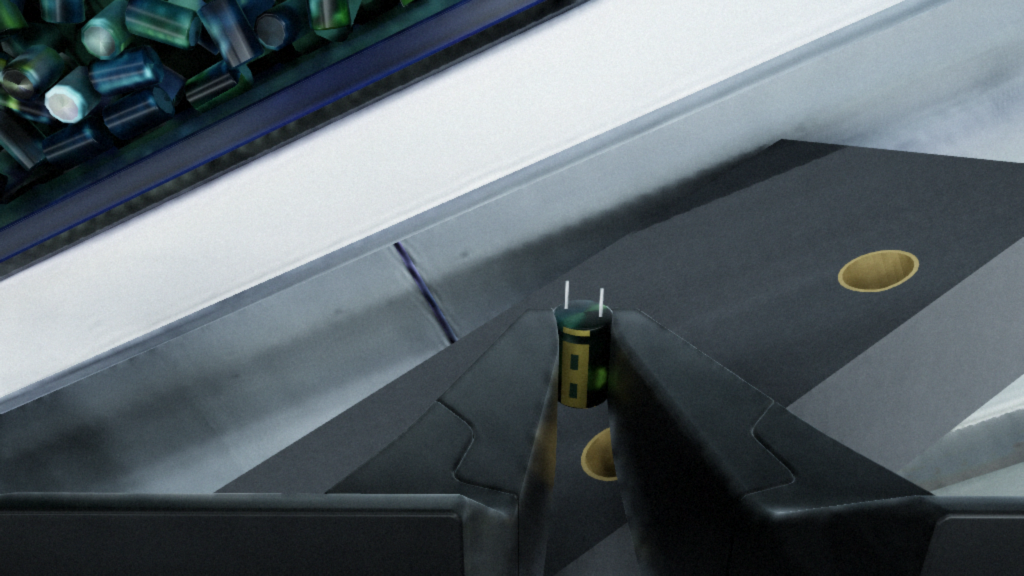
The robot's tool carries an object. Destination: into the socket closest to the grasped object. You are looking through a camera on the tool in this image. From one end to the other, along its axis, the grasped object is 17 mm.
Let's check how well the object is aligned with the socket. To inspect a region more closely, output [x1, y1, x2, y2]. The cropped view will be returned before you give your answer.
[350, 146, 780, 576]
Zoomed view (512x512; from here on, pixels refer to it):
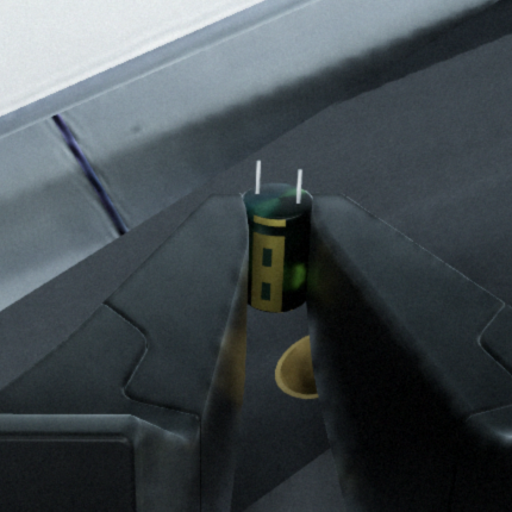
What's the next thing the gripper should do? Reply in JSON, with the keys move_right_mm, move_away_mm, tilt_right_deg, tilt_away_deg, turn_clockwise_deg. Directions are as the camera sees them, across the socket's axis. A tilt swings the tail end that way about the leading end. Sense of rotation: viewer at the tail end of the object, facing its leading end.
{"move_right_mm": 1.6, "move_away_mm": 5.3, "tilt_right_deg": -23, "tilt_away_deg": 5, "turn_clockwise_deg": 0}
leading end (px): (273, 295)
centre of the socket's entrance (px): (320, 362)
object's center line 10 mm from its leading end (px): (276, 222)
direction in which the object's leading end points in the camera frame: [0.00, 0.89, 0.45]
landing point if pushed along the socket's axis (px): (320, 391)
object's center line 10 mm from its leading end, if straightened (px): (241, 228)
